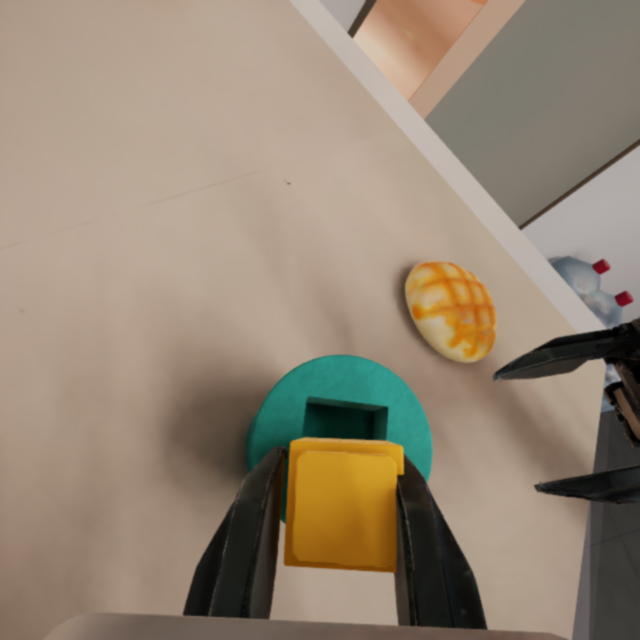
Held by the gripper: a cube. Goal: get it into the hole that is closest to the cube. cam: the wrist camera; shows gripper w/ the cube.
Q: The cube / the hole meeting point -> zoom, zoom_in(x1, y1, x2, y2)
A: zoom_in(140, 290, 480, 630)
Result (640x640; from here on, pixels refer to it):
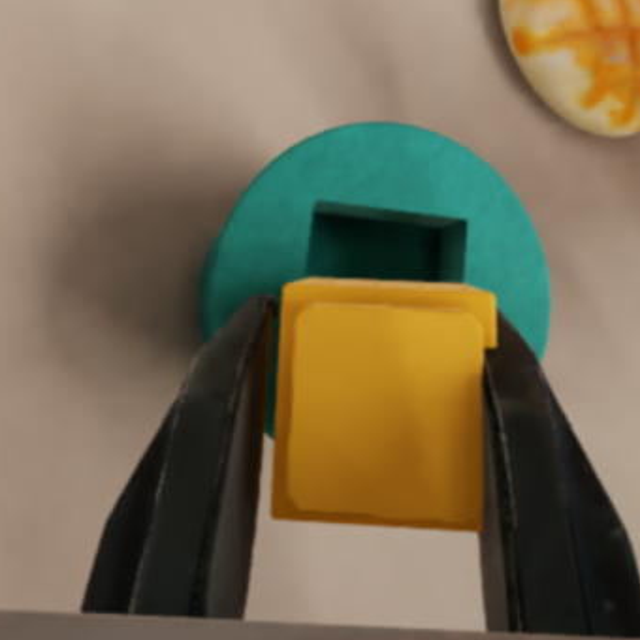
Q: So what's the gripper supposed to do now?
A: Swing the cube's rear end 8° right, pivoting on its leading end. Turn it 5° clockwise, as seen from its rear end. Shift the cube 1.1 mm right and 14.0 mm toward the top of the picture. Then slide it straight in.
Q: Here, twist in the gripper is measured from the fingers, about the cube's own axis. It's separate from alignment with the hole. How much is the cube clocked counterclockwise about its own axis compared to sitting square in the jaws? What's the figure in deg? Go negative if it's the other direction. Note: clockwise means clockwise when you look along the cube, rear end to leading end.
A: -1
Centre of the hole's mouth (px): (383, 290)
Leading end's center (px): (385, 366)
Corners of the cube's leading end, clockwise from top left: (306, 277), (468, 283), (469, 462), (298, 453)
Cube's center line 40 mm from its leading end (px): (385, 405)
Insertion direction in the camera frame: [-0.09, 0.29, 0.95]
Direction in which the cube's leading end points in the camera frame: [0.06, 0.25, 0.97]
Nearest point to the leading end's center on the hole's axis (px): (389, 290)
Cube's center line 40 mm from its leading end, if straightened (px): (425, 395)
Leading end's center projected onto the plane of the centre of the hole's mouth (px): (379, 362)
